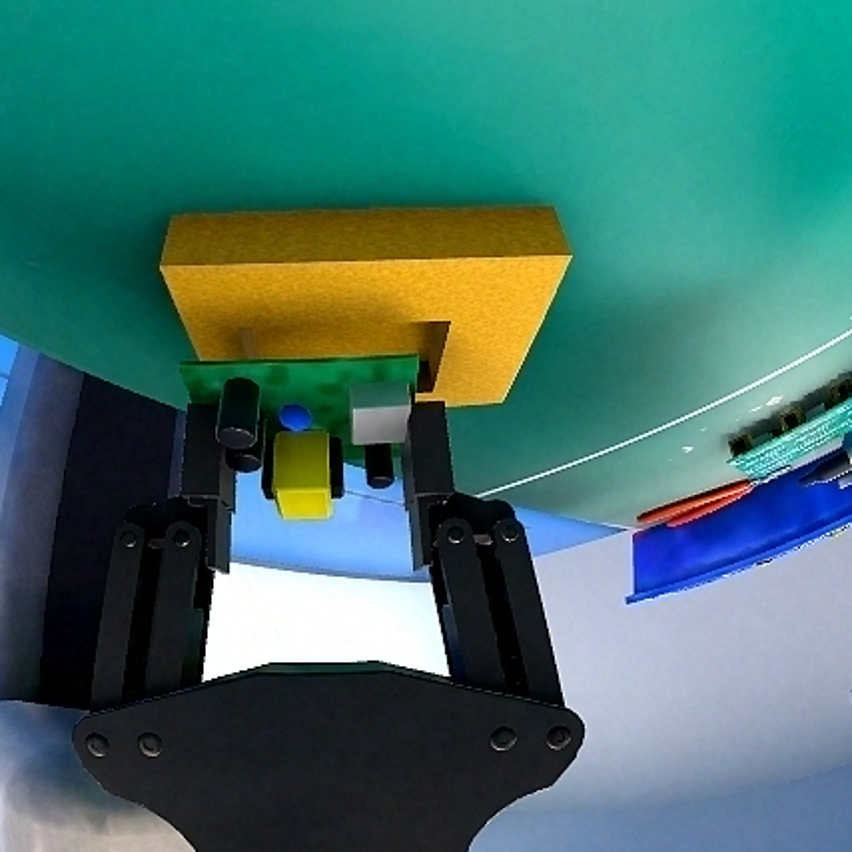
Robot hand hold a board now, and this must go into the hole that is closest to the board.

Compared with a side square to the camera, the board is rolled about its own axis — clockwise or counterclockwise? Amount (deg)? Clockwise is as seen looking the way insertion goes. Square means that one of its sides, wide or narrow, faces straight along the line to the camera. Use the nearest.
counterclockwise, 5°
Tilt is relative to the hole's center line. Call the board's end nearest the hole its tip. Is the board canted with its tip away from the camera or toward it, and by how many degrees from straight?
Tip away from the camera, 13°
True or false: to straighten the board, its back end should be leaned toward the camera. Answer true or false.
false
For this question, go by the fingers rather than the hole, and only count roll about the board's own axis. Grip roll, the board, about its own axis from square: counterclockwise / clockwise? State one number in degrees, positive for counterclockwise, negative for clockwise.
2
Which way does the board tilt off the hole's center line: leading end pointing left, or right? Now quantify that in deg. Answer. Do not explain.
0°
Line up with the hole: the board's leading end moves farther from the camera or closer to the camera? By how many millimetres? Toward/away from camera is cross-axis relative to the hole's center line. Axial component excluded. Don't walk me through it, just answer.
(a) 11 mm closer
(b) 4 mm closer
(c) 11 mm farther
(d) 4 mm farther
c
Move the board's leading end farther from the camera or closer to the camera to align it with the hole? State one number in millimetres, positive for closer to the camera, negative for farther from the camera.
-11
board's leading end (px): x=304, y=413
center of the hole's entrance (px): x=345, y=364
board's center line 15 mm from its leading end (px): x=303, y=471
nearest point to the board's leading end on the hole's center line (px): x=348, y=430
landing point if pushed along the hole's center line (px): x=305, y=342
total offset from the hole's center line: 14 mm
